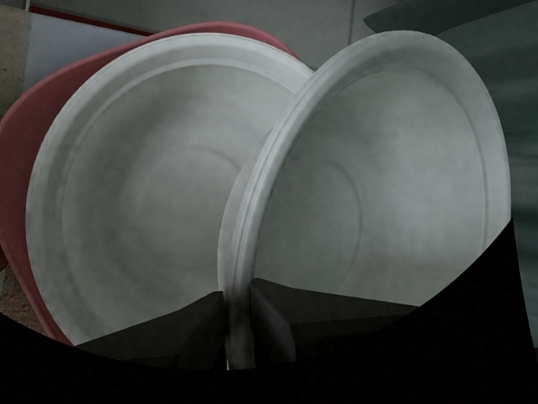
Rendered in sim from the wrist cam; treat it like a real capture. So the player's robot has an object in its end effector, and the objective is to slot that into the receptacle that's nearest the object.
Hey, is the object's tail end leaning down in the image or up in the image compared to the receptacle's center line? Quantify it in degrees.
2 deg down
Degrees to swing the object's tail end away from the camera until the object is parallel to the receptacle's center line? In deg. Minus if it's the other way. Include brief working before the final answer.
If it were straight, the object would be seen about 29° from end-on
It's seen about 48° from end-on
Its tail end leans 48 - 29 = 19° farther from the camera, so its leading end points closer to the camera
=> -19
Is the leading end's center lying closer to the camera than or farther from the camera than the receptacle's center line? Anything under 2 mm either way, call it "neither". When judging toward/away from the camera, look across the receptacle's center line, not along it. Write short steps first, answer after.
Leading end at (309, 232), receptacle at (229, 215)
Gap along the axis ≈ 21.1 mm
Pushed straight in, it lands at (284, 227)
Its miss has a component of 57.0 px farther from the camera
Scale that way ≈ 2.36 px/mm
Offset = 57.0 / 2.36 = 24.2 mm
=> farther
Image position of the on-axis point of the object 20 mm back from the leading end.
(352, 243)
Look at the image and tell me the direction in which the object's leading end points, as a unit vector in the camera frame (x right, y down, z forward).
[-0.70, -0.12, 0.70]
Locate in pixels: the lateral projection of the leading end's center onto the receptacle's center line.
(250, 219)
